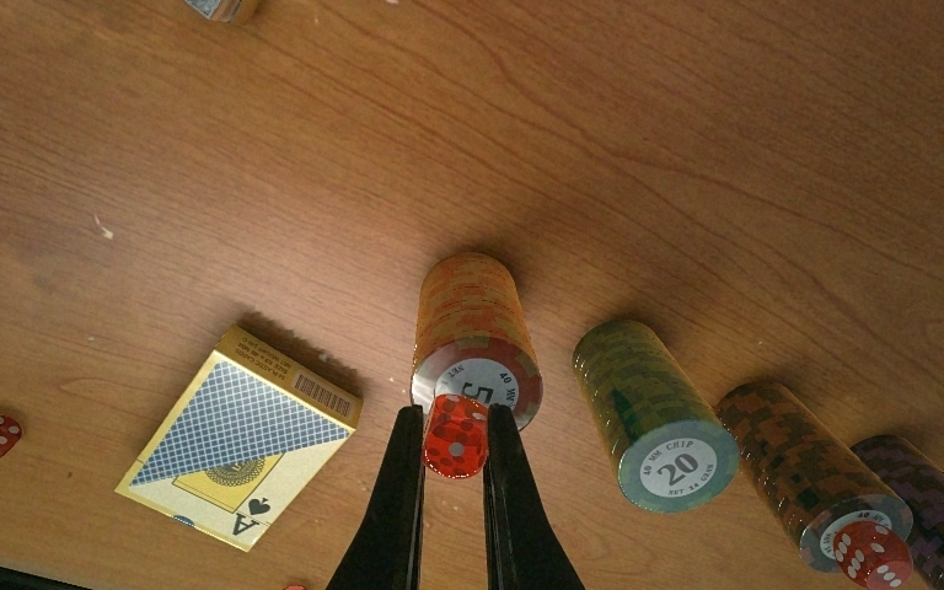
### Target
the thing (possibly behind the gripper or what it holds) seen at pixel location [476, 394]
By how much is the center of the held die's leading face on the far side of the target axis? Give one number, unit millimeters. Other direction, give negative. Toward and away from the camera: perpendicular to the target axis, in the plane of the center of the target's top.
-1

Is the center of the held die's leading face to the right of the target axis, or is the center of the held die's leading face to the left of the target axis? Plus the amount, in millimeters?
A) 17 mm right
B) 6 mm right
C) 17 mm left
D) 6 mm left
D

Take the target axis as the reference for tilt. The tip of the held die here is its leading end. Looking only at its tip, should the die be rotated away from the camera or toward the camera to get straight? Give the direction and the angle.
Toward the camera, 15°
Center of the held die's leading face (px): [455, 422]
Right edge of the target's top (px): [543, 390]
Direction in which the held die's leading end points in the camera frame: [-0.05, -0.18, 0.98]
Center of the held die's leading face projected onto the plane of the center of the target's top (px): [454, 392]
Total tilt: 15°
